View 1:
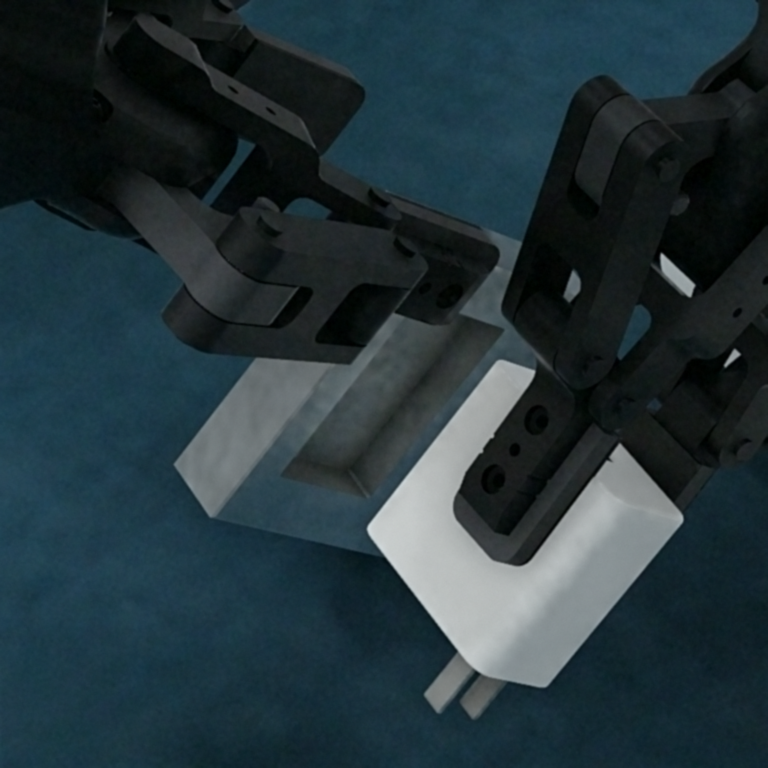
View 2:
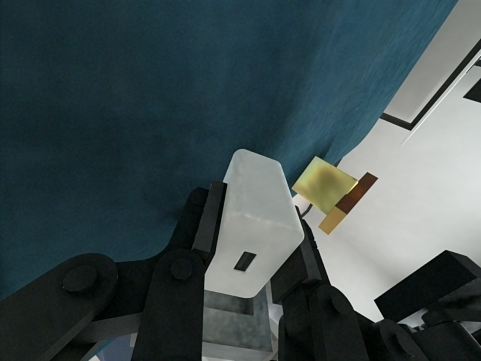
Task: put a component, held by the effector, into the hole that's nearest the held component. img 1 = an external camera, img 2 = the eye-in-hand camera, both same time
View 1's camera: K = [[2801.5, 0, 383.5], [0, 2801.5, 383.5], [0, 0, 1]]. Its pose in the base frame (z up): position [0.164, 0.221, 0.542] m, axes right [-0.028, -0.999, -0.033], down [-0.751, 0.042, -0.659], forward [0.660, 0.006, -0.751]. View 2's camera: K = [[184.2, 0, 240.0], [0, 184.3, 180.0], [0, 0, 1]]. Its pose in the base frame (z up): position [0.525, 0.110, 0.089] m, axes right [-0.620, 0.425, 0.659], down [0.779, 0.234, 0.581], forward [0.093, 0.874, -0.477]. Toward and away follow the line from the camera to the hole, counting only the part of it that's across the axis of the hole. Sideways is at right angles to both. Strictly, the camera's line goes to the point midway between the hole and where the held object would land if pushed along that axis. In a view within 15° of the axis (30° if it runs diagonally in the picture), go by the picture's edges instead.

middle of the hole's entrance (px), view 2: (228, 264)
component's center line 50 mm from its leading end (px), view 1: (584, 598)
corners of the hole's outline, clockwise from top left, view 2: (210, 227), (250, 237), (253, 316), (195, 305)
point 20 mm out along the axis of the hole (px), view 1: (437, 460)
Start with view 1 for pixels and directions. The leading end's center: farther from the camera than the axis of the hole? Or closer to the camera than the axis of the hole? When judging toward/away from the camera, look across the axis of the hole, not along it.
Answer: farther
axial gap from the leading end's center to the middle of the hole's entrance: 0.0192 m
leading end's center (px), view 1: (462, 451)
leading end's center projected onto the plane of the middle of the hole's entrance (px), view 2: (218, 267)
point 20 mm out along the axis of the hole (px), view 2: (239, 244)
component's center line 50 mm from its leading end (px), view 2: (265, 179)
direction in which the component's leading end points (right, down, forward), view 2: [-0.35, 0.78, 0.52]
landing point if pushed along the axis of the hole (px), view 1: (419, 396)
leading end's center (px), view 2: (228, 248)
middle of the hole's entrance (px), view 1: (393, 402)
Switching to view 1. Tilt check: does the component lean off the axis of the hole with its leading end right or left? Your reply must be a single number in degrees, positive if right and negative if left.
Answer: -1
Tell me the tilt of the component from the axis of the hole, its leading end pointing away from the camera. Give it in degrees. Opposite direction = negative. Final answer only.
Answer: 1
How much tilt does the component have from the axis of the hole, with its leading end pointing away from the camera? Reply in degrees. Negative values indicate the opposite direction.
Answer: 1
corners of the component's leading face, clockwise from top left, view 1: (494, 355), (562, 379), (432, 542), (362, 524)
